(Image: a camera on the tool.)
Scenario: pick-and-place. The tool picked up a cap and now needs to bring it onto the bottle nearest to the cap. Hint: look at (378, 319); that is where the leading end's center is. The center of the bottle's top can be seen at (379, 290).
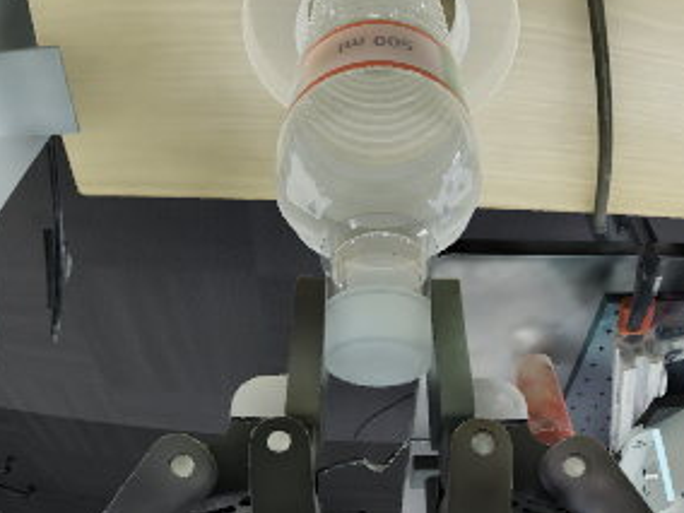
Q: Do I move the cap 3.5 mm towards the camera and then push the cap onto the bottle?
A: No. Tilt the cap's back end 7° towards the camera, pivoting on its leading end. Then make that move, and push it straight on.

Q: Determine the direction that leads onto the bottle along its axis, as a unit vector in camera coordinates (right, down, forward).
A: [0.00, -0.68, 0.74]

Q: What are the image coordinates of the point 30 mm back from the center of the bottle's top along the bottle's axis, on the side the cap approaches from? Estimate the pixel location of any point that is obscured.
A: (380, 394)

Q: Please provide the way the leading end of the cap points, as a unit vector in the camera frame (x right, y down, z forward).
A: [0.00, -0.76, 0.65]

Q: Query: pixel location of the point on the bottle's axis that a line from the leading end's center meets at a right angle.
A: (379, 309)

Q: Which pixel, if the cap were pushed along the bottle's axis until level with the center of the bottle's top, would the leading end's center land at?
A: (378, 300)
